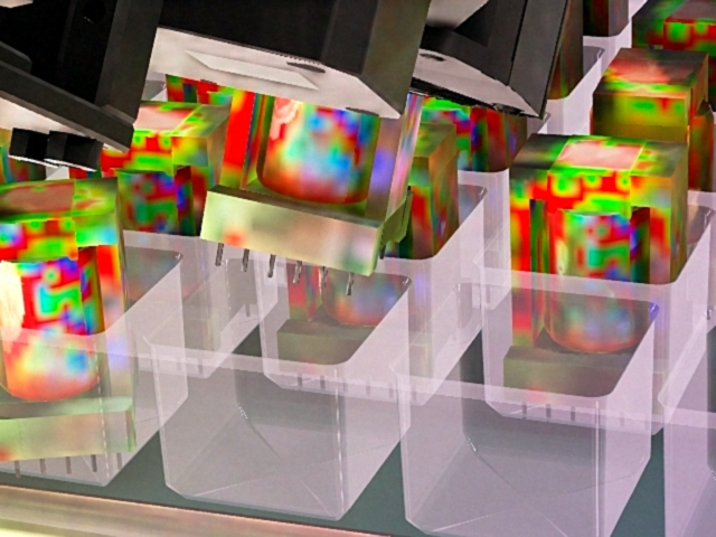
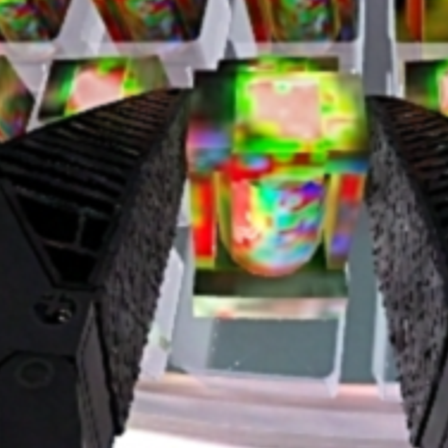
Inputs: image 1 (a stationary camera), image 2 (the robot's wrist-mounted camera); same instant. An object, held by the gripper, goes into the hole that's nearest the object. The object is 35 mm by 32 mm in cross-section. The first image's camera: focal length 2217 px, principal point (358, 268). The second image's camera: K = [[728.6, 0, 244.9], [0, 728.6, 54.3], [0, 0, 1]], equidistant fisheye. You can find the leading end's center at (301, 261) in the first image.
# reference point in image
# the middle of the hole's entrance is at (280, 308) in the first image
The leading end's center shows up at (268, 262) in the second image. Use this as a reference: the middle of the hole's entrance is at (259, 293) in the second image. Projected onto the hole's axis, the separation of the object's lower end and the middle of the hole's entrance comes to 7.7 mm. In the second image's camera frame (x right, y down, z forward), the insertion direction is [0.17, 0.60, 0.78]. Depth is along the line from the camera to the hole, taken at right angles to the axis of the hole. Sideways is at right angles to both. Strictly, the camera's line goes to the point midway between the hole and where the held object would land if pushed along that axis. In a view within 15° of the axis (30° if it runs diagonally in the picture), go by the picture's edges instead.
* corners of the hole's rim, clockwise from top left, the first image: (137, 341), (225, 257), (416, 277), (342, 366)
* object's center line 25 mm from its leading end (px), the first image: (323, 134)
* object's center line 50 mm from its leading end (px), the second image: (277, 116)
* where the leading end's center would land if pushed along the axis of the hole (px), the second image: (272, 273)
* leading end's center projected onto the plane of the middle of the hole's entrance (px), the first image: (304, 298)
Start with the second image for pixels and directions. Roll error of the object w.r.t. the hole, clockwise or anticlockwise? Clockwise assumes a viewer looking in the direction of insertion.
anticlockwise
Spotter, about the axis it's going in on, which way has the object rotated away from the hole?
Counterclockwise
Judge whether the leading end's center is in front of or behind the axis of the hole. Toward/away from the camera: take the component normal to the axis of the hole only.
behind
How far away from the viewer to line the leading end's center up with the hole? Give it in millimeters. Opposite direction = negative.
-3.5
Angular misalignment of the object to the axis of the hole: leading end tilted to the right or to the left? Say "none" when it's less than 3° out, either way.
left
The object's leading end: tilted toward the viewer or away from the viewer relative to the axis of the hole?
toward
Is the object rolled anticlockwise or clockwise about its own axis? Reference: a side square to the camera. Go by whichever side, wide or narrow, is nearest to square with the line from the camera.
anticlockwise
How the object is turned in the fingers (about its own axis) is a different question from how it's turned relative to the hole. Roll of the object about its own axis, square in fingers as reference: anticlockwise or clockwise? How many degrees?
anticlockwise, 2°
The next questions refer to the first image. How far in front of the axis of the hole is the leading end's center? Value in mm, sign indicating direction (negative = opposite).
-3.9
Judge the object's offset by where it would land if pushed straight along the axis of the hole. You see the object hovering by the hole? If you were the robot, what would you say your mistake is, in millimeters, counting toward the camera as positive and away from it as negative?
-3.9 mm
